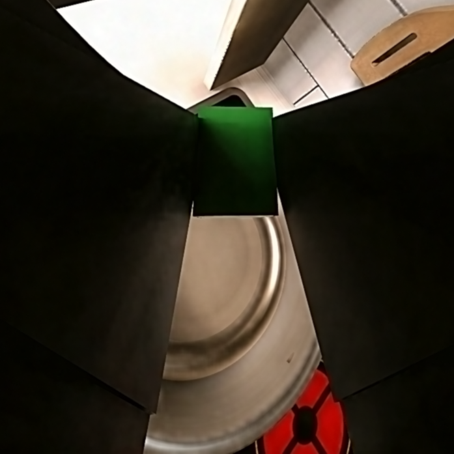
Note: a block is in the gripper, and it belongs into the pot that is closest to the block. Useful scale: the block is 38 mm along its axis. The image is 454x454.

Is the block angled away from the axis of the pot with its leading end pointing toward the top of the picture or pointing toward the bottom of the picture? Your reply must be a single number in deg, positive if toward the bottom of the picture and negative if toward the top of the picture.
-1
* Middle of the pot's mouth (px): [218, 266]
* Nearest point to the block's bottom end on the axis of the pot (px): [224, 269]
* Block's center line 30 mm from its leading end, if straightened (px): [255, 161]
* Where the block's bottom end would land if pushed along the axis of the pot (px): [225, 179]
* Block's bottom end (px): [231, 175]
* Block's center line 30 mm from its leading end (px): [234, 162]

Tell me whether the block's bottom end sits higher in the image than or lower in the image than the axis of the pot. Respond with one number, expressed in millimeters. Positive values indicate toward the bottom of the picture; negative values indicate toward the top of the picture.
-37.8

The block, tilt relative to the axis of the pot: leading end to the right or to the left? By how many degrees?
Right, 15 deg
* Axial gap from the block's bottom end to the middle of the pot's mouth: 10.1 mm
